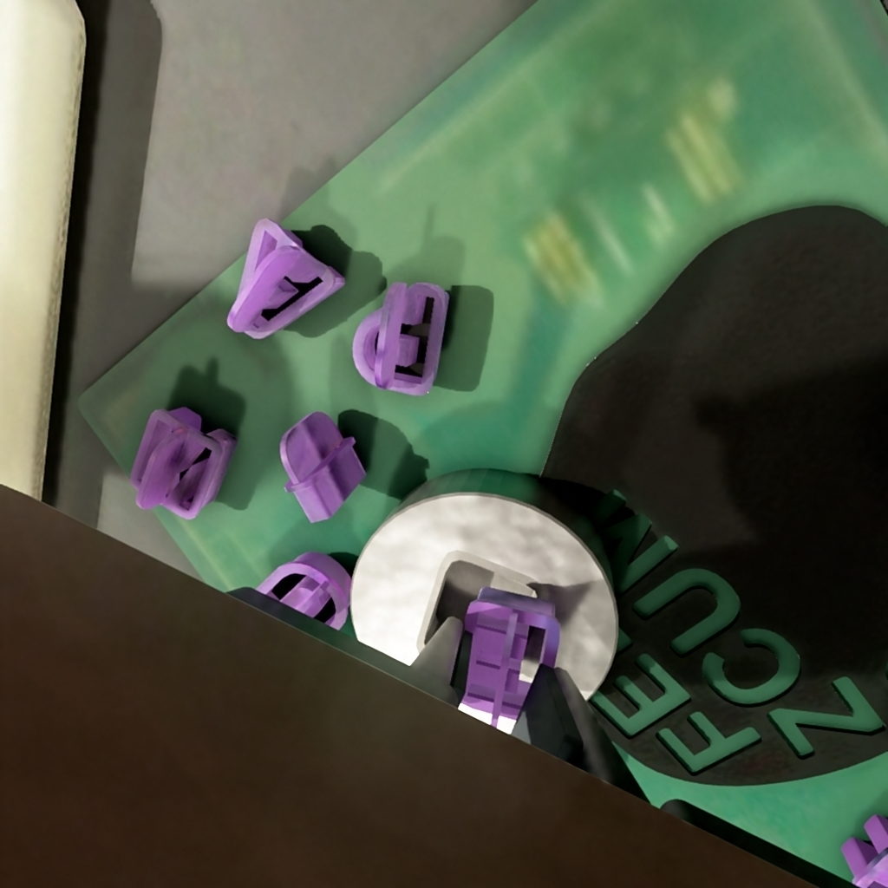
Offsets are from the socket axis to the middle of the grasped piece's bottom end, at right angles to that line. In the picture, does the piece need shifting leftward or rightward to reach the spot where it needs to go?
It needs shifting leftward.
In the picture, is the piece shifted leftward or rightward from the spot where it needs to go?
It's shifted rightward.
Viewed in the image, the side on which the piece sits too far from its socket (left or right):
Right
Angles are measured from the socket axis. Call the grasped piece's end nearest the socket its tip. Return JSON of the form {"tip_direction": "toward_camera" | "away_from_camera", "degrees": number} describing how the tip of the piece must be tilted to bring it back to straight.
{"tip_direction": "toward_camera", "degrees": 4}
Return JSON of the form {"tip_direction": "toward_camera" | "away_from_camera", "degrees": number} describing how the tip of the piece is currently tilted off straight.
{"tip_direction": "away_from_camera", "degrees": 4}
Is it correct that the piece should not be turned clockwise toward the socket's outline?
No
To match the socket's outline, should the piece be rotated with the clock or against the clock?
with
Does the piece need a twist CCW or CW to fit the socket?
It needs an 11° twist CW.
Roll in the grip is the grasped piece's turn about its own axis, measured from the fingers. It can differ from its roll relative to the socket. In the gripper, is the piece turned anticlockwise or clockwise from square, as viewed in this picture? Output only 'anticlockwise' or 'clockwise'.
anticlockwise
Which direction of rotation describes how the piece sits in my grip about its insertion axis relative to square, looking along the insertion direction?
Counterclockwise
